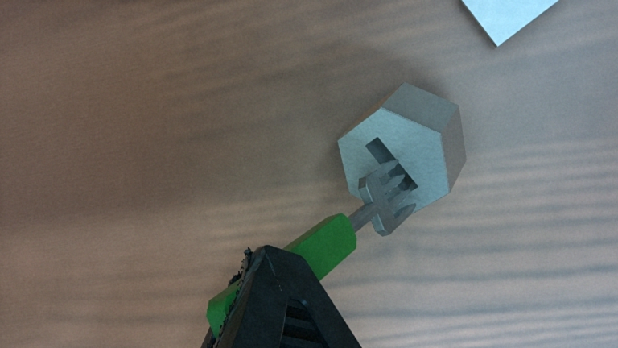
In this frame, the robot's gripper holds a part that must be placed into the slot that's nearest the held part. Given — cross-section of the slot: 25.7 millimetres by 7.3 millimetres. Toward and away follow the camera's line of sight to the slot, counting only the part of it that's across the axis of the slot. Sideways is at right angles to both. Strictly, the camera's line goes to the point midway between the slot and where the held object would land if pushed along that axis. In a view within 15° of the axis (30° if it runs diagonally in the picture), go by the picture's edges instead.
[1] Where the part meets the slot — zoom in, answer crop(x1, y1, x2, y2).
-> crop(240, 38, 550, 348)
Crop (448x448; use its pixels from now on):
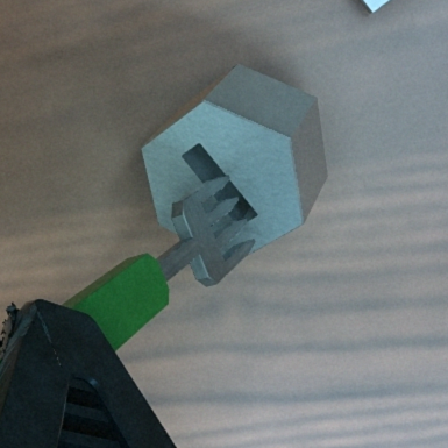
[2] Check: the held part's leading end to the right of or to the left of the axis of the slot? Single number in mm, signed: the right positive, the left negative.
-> 7.7
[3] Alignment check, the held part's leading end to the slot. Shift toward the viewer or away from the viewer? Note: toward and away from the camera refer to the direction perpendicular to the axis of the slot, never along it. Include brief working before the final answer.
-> Leading end at (236, 210), slot at (219, 185)
Gap along the axis ≈ 2.9 mm
Pushed straight in, it lands at (240, 205)
Its miss has a component of 5.1 px away from the viewer
Scale that way ≈ 3.12 px/mm
Offset = 5.1 / 3.12 = 1.6 mm
Answer: toward
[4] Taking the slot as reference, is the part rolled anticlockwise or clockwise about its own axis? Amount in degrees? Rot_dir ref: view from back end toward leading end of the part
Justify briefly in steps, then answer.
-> Across its leading end, its midline runs from (223, 175) to (250, 244)
Matched to the slot, that would run from (215, 179) to (258, 241)
So it's rolled about 14° clockwise
Answer: clockwise, 14°
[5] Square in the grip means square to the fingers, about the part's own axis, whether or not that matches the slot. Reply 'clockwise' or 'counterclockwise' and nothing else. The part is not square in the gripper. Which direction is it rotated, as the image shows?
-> clockwise
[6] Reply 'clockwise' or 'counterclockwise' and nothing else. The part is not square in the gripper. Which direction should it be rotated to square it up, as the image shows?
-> counterclockwise
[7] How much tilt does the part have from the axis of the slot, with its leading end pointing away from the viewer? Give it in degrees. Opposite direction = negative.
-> 7
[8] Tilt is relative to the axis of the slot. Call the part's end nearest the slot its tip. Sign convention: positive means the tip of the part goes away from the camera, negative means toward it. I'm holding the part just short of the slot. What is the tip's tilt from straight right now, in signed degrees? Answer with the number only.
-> 7
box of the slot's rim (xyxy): [180, 142, 258, 227]
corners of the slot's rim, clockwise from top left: (180, 155), (199, 142), (258, 215), (238, 227)
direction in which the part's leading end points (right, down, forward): [0.49, -0.26, 0.83]
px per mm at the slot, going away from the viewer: 3.1
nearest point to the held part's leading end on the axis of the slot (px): (216, 189)
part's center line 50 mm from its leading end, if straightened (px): (169, 312)
